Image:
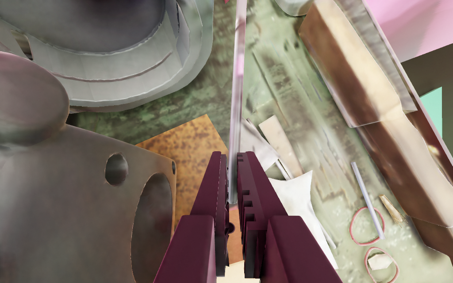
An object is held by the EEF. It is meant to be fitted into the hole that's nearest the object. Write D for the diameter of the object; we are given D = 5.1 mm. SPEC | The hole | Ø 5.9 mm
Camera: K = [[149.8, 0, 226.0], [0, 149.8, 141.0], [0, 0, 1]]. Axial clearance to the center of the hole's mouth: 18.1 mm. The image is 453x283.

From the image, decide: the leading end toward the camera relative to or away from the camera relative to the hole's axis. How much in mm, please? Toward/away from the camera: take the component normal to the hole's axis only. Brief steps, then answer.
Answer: Leading end at (231, 202), hole at (228, 227)
Gap along the axis ≈ 18.1 mm
Pushed straight in, it lands at (228, 233)
Its miss has a component of 5.9 px toward the camera
Scale that way ≈ 1.8 px/mm
Offset = 5.9 / 1.8 = 3.3 mm
So: toward, 3.3 mm
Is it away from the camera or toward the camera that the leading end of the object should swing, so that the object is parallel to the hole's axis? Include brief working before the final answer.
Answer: If it were straight, the object would be seen about 50° from end-on
It's seen about 73° from end-on
Its back end leans 73 - 50 = 23° away from the camera, so its leading end points toward the camera
So: away
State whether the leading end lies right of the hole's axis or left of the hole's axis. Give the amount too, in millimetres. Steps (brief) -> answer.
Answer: Leading end at (231, 202), hole at (228, 227)
Gap along the axis ≈ 18.1 mm
Pushed straight in, it lands at (228, 233)
Its miss has a component of 1.0 px right
Scale that way ≈ 2.07 px/mm
Offset = 1.0 / 2.07 = 0.5 mm
So: right, 0.5 mm
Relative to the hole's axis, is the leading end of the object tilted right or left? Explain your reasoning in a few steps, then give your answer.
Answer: Leading end at (231, 202)
50 mm back along its center line: (237, 91)
If it were straight, that would be at (244, 78)
The difference has a component of 6.8 px left
At about 2.51 px/mm, that's 6.8 / 2.51 = 2.7 mm
Its back end leans asin(2.7 / 50) = 3° that way, so its leading end points right
So: right
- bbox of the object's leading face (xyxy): [226, 200, 237, 204]
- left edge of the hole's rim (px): (222, 226)
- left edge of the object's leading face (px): (225, 201)
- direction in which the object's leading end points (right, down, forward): [-0.05, 0.99, -0.09]
